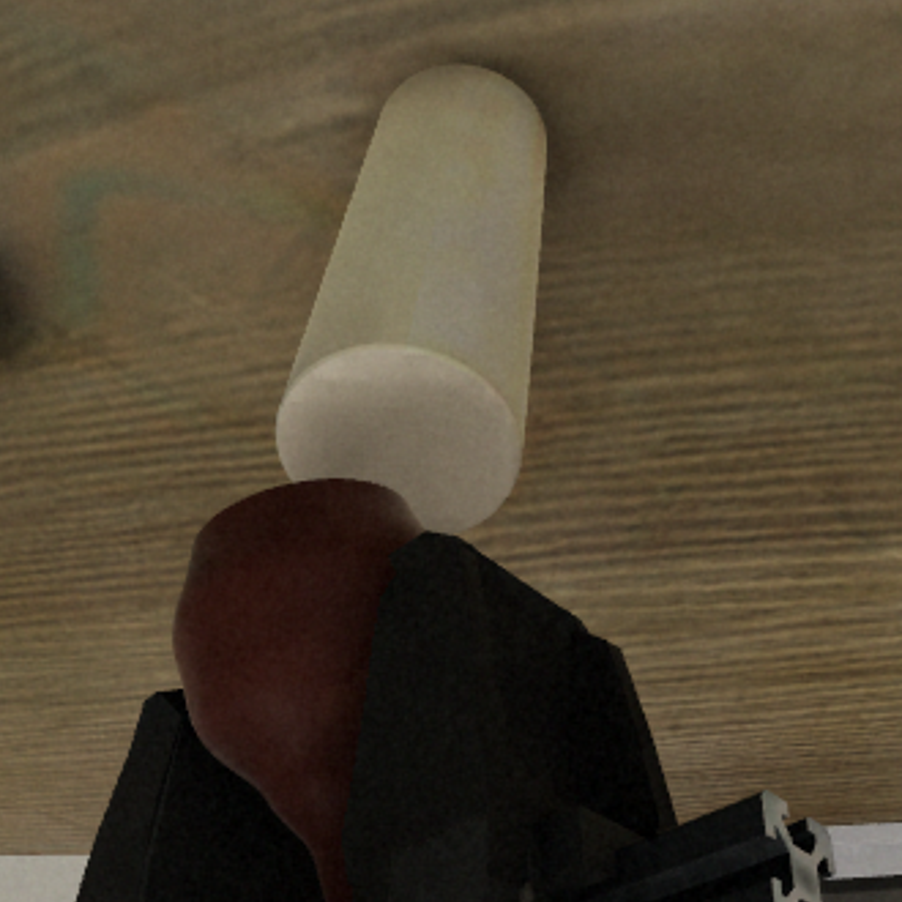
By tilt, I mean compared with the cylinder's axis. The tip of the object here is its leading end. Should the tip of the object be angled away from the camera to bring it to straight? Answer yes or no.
yes

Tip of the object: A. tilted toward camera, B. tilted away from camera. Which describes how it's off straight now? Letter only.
A

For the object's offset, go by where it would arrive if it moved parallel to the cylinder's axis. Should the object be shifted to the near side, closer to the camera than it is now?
Yes

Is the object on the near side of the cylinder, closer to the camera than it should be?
No

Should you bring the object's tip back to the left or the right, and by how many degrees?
The right, 23°

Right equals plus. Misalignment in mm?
-8.0 mm

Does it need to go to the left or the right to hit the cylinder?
right

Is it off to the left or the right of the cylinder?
left
